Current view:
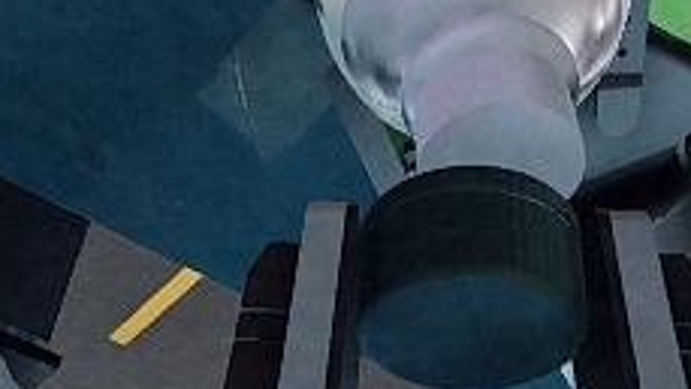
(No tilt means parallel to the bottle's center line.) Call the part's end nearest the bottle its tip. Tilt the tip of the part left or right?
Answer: Left

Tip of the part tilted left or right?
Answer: Right

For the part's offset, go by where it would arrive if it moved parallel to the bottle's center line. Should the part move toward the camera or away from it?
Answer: away

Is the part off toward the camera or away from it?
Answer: toward

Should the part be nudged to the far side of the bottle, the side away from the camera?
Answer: Yes

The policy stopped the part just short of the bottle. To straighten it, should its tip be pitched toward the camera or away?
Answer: Its tip should be pitched away from the camera.

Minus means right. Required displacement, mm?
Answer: -6.1 mm
